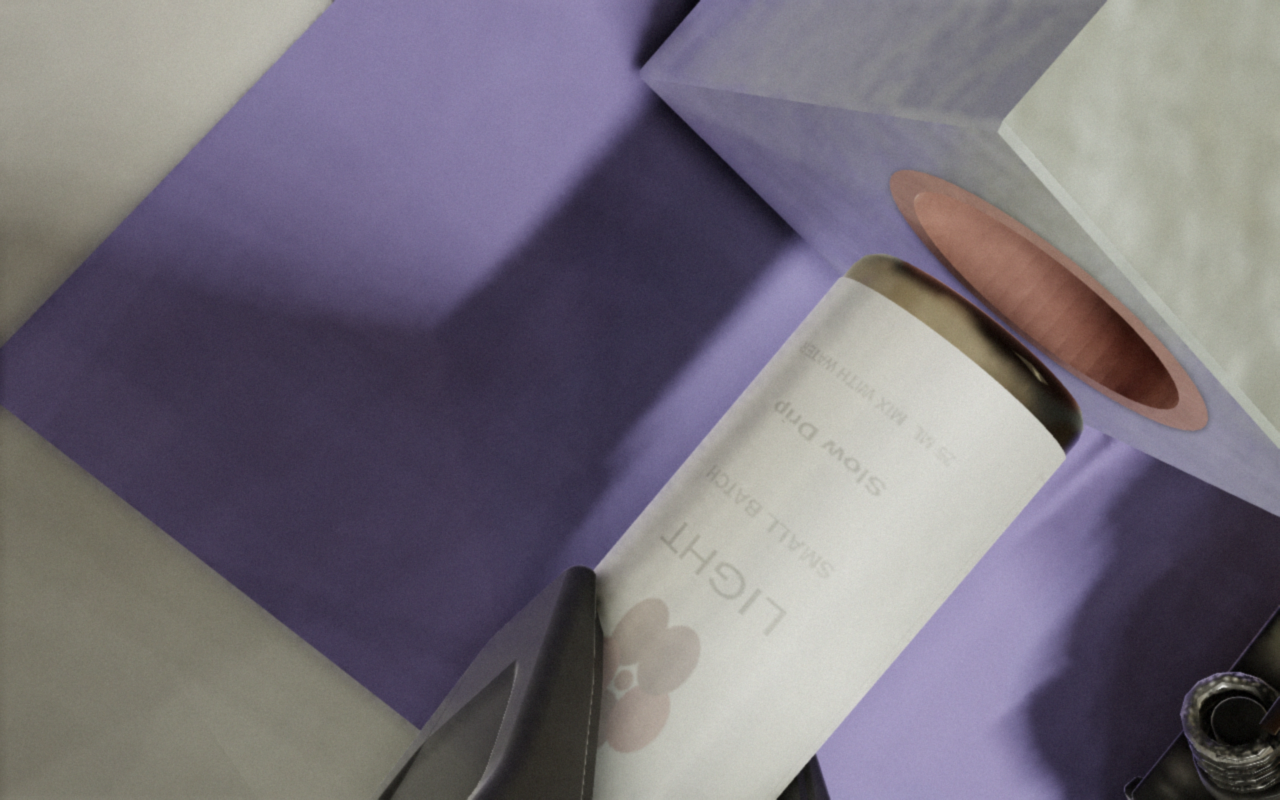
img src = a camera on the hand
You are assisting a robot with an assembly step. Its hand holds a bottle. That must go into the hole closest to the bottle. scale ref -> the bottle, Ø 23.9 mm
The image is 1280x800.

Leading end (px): (978, 334)
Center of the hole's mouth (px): (1040, 301)
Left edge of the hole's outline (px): (914, 199)
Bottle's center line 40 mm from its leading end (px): (671, 697)
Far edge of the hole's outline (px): (1017, 326)
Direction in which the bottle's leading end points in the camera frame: [0.64, -0.77, -0.03]
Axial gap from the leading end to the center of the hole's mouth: 3.2 mm
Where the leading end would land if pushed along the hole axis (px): (1003, 305)
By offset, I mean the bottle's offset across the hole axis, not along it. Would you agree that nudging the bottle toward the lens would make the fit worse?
No
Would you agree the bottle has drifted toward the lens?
No
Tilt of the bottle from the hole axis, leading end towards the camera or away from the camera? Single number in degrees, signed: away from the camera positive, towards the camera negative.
-1
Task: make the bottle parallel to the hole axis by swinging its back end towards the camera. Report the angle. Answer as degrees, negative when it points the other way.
1
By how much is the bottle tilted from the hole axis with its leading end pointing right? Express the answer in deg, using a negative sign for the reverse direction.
-1
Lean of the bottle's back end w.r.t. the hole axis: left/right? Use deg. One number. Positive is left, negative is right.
-1
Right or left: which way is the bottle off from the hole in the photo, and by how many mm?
Left, 2.0 mm
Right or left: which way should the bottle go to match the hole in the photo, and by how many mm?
Right, 2.0 mm
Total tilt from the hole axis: 1°
